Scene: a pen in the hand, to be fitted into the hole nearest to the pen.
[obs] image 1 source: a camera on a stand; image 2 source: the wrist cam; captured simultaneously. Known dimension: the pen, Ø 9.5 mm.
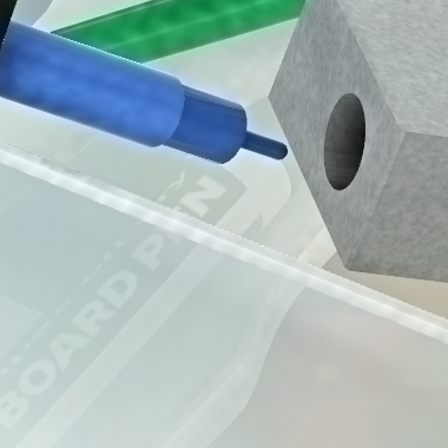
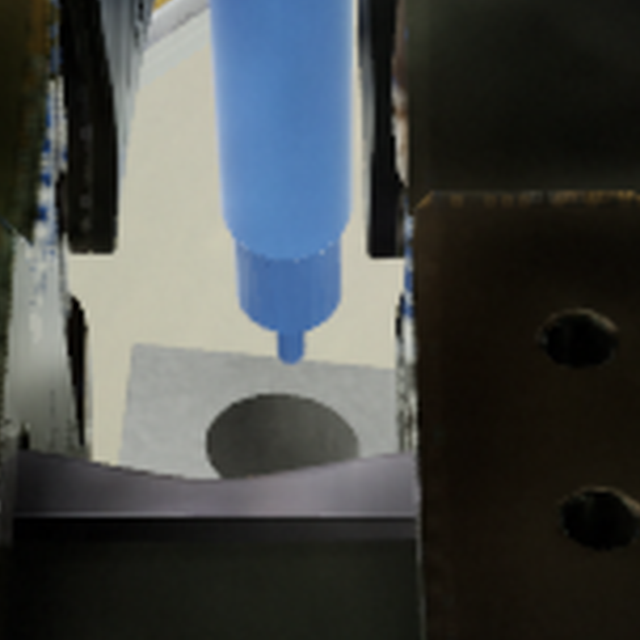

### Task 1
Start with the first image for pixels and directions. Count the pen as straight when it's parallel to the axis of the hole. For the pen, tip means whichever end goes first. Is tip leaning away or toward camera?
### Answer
away
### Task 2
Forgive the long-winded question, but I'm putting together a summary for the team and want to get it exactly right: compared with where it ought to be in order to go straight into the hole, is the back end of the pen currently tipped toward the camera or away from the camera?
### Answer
Toward
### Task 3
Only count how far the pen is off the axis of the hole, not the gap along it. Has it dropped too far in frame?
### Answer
Yes
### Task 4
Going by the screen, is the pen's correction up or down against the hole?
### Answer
The correction is up on the screen.
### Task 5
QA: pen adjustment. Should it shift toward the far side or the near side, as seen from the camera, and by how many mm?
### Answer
Near side, 1 mm
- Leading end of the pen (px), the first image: (285, 153)
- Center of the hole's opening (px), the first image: (344, 141)
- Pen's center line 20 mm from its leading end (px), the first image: (161, 111)
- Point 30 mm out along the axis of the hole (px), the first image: (126, 112)
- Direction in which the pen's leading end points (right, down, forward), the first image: [0.82, 0.28, 0.51]
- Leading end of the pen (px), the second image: (291, 357)
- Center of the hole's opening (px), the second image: (283, 448)
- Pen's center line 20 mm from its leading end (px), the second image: (286, 207)
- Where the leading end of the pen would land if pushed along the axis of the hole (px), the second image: (282, 423)
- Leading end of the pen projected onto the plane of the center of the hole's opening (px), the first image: (337, 160)
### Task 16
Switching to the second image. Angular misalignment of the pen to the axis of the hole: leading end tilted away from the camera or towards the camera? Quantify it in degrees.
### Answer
15 degrees away
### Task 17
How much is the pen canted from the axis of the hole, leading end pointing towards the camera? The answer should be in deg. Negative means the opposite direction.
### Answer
-15
